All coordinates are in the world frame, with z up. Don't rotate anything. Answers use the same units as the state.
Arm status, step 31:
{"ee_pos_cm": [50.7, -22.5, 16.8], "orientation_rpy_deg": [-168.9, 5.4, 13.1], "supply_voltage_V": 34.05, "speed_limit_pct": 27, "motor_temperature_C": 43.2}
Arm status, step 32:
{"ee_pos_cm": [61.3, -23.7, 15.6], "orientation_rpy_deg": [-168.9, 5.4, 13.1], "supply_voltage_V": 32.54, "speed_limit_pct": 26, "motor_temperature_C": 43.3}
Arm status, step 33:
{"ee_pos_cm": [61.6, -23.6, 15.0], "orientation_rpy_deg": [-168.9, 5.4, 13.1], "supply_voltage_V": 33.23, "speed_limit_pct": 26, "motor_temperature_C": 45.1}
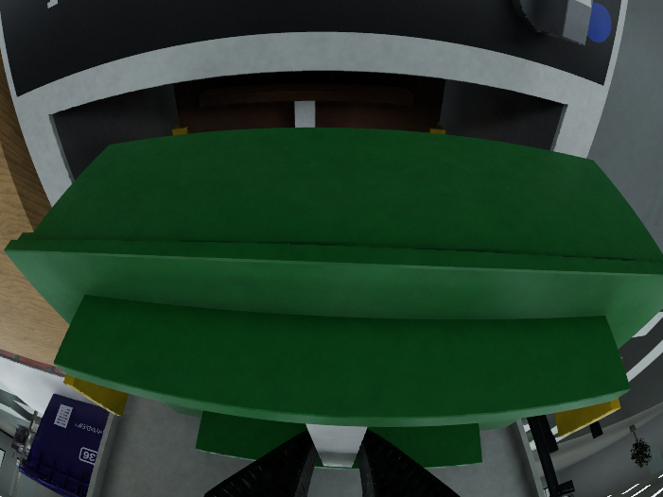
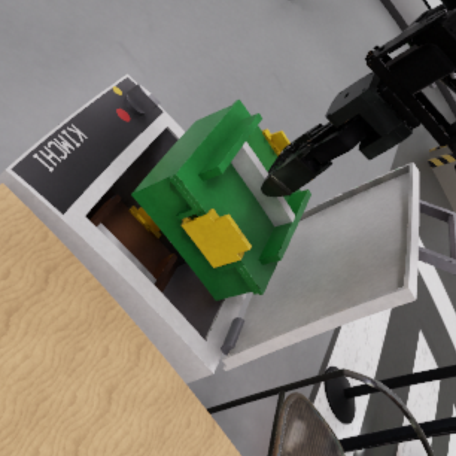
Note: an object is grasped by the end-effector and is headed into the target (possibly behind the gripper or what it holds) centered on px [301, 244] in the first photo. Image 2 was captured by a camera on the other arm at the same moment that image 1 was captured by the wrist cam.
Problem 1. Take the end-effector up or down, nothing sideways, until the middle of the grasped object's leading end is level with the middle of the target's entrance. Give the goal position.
[61.6, -23.6, 12.9]

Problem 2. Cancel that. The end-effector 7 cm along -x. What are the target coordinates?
[54.6, -23.6, 15.0]

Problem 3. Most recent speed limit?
26%
